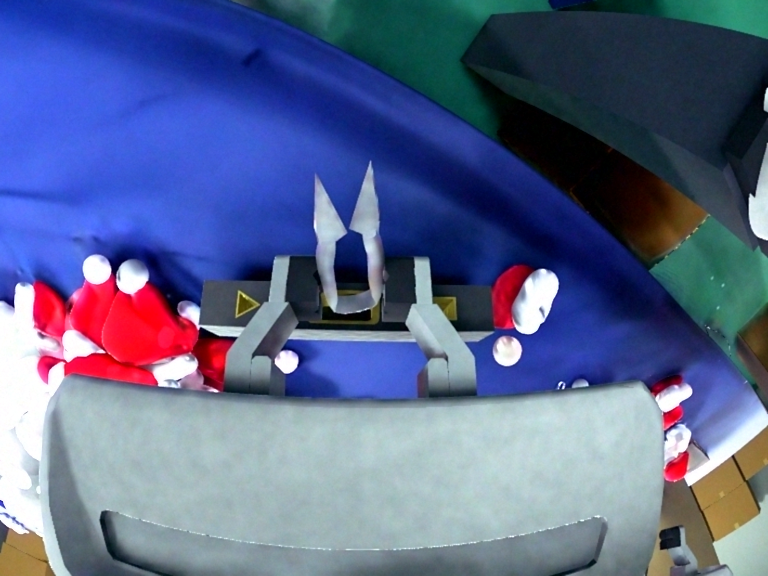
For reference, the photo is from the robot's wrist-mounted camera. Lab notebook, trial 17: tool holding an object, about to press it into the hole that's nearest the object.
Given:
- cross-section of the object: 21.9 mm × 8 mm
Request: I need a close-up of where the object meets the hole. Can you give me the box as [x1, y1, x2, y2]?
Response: [300, 220, 440, 360]
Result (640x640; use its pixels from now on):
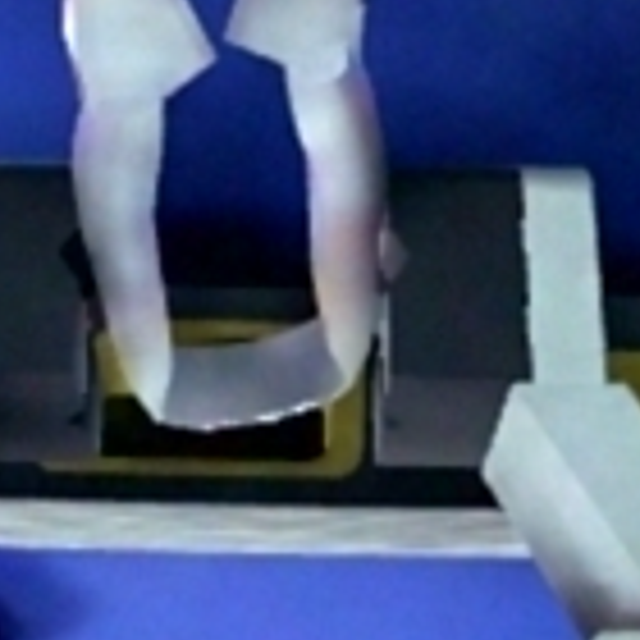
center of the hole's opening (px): [196, 397]
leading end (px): [249, 383]
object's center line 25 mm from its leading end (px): [241, 303]
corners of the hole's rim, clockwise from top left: [67, 333], [331, 338], [330, 461], [60, 455]
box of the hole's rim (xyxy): [60, 333, 331, 461]
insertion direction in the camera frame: [-0.06, 0.30, 0.95]
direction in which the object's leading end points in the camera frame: [-0.05, 0.31, 0.95]
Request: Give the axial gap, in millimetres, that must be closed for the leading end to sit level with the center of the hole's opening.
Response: Can't tell exactly from nearly end-on: roughly 0 to 4 mm. A side view would settle it.
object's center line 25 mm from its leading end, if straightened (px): [242, 306]
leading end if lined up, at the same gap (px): [195, 391]
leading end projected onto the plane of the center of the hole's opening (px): [249, 389]
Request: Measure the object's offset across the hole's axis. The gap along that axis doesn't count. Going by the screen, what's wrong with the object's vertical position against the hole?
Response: It's high
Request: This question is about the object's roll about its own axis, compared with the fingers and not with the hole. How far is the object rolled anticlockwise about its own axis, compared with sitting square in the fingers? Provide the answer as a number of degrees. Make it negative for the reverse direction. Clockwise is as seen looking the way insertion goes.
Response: 11
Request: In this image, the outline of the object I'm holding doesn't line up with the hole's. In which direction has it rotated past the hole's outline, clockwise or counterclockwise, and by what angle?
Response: Counterclockwise, 11°.
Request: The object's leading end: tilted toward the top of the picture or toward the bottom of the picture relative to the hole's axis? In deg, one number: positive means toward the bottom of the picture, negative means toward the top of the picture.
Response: 1
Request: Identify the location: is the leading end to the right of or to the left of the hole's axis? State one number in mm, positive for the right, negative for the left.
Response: 5.2
